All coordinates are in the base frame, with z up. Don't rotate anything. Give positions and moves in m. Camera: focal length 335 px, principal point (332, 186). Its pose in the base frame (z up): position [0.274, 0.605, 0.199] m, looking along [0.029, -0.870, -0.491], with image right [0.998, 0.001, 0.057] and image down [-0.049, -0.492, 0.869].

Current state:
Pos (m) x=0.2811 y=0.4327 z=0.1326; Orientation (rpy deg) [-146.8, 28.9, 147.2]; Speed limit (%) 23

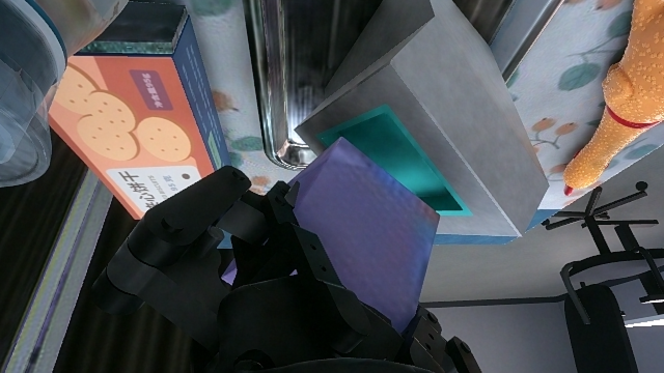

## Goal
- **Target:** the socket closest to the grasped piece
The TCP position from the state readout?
x=0.2811 y=0.4327 z=0.1326
